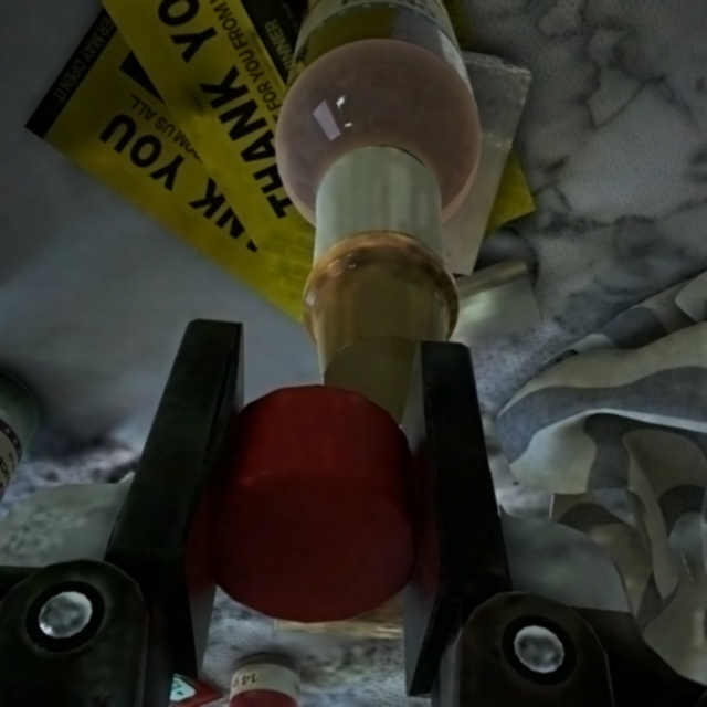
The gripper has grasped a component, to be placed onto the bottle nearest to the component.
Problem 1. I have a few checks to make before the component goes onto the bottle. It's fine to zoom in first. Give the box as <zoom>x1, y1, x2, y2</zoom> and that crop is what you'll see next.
<zoom>150, 160, 590, 600</zoom>
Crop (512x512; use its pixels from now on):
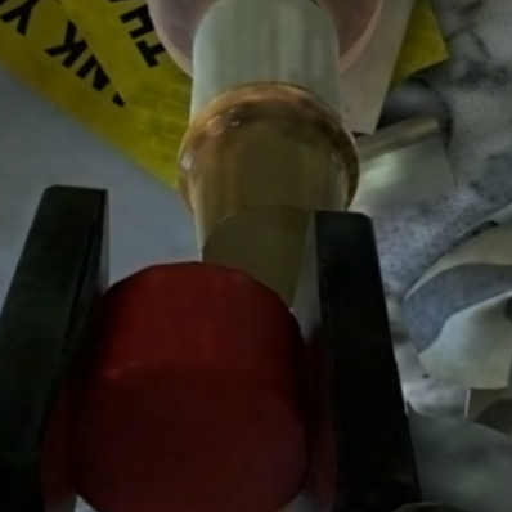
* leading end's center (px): x=192, y=351
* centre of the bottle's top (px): x=270, y=261
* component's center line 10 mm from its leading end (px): x=187, y=421
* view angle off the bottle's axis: 41°
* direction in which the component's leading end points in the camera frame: [0.01, -0.55, 0.83]
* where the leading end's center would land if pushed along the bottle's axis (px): x=201, y=222

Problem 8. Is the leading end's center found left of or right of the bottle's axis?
left

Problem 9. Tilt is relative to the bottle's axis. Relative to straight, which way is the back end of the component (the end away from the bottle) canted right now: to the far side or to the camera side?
Camera side

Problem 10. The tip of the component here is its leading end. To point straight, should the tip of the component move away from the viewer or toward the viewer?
toward

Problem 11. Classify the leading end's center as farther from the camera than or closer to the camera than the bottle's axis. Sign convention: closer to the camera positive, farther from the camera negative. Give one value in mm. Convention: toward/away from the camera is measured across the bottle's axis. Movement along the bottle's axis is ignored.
6.2

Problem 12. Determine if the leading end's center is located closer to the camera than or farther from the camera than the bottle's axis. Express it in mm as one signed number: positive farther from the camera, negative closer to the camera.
-6.2

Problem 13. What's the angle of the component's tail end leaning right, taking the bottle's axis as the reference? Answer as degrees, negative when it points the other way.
0
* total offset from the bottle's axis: 10.8 mm
